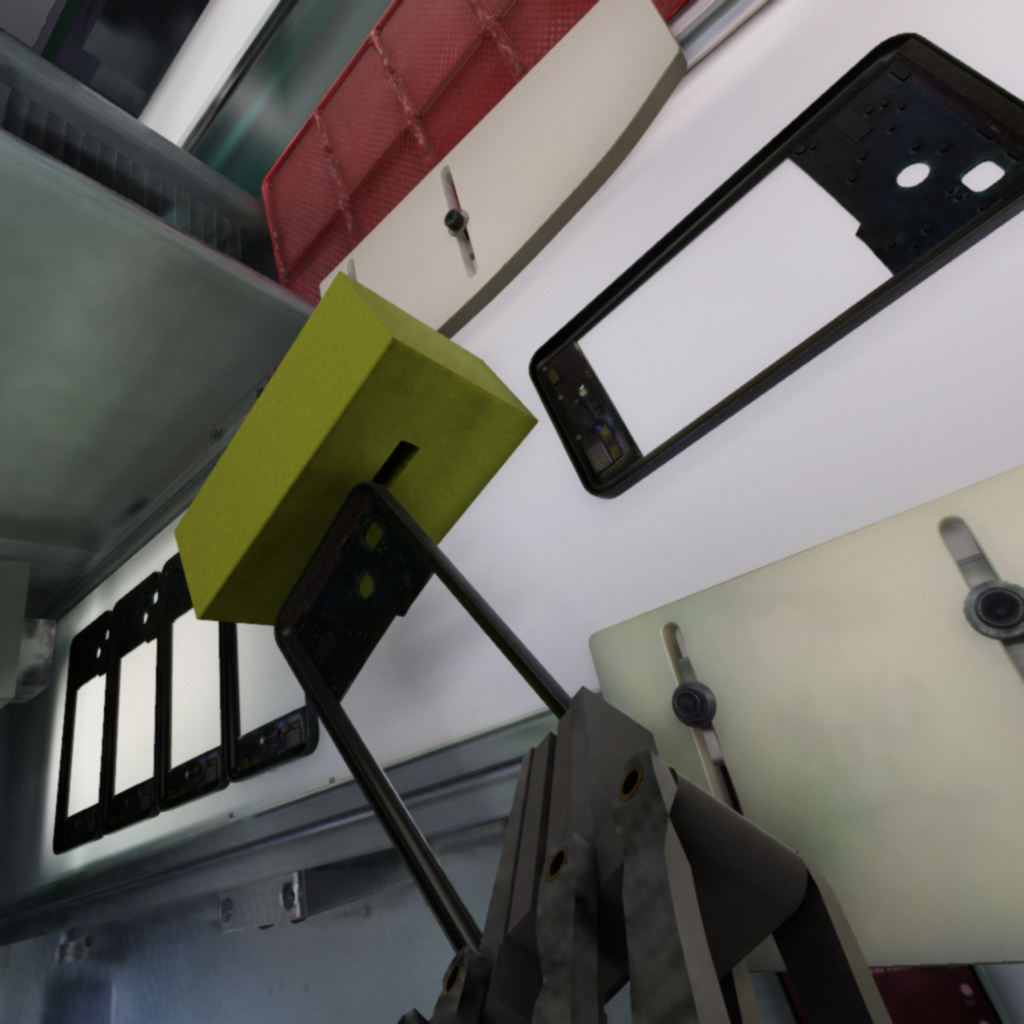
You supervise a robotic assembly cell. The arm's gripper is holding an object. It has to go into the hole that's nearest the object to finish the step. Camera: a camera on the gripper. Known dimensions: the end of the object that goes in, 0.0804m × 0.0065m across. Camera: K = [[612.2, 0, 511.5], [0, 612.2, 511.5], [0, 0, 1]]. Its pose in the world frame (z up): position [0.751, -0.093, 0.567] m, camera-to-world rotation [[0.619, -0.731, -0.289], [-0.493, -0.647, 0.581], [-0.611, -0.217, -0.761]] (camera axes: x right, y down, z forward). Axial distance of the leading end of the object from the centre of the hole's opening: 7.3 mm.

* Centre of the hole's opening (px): [353, 521]
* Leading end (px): [318, 553]
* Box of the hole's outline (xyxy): [289, 439, 420, 593]
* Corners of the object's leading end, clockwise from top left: [354, 480], [367, 483], [286, 620], [272, 620]
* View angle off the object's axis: 50 degrees
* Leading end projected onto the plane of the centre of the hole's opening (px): [313, 541]

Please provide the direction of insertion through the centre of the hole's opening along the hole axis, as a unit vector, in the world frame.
[0.00, 1.00, 0.00]

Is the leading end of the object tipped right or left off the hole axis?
Left

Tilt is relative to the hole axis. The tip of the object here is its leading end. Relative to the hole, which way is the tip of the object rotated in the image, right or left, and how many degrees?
Left, 8 degrees

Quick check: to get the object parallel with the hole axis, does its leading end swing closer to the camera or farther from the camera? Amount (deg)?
Farther, 1 degree

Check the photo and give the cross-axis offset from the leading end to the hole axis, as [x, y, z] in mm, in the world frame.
[14.2, 0.0, -10.4]

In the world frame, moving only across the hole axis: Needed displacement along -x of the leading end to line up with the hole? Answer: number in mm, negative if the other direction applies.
-14.2

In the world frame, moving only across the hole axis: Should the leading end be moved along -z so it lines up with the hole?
Yes

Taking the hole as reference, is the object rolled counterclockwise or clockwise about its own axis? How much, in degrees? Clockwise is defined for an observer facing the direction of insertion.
Counterclockwise, 2 degrees

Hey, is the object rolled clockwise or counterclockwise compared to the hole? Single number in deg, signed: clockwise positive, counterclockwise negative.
-2
